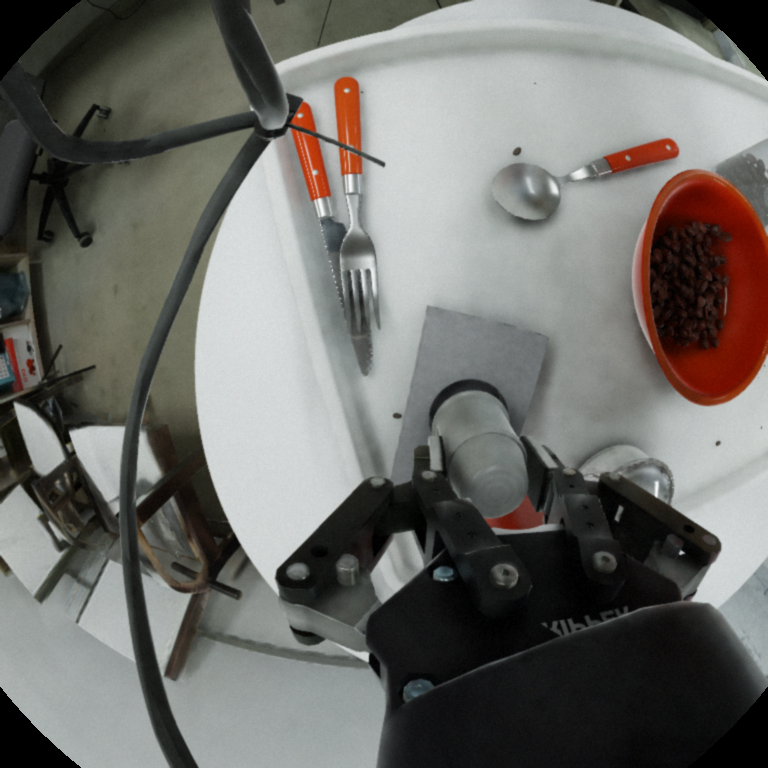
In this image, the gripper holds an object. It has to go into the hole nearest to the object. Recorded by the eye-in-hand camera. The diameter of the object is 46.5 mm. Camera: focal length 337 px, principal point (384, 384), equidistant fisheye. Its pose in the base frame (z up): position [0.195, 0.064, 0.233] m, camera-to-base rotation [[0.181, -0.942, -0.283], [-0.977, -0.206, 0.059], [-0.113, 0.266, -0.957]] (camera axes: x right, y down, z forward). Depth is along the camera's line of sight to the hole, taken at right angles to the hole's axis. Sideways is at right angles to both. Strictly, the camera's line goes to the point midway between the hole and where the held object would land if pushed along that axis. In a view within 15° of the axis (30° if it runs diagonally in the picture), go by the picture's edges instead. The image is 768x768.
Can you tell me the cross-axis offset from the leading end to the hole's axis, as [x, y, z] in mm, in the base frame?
[4.2, 1.8, 0.0]

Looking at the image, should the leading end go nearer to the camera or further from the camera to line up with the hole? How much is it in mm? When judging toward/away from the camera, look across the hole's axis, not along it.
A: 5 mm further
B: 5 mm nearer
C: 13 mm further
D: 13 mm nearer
B

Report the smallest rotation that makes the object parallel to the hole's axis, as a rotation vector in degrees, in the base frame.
[-1, -1, 0]

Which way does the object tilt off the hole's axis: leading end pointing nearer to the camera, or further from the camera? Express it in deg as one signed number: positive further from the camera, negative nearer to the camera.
0

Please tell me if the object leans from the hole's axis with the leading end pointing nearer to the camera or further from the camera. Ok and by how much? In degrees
0°

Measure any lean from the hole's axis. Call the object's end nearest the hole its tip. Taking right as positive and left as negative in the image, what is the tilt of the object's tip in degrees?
-2°

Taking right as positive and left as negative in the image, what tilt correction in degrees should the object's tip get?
2°

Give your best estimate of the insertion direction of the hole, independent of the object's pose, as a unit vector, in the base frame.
[0.00, 0.00, -1.00]

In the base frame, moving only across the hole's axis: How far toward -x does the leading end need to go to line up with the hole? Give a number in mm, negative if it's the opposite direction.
-4

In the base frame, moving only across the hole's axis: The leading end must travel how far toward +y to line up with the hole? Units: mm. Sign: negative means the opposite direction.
+2
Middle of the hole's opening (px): (469, 418)
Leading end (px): (470, 427)
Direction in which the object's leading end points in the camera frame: [0.09, -0.25, 0.96]
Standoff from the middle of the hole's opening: 3 mm
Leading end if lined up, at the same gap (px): (469, 420)
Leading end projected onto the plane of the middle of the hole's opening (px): (470, 425)
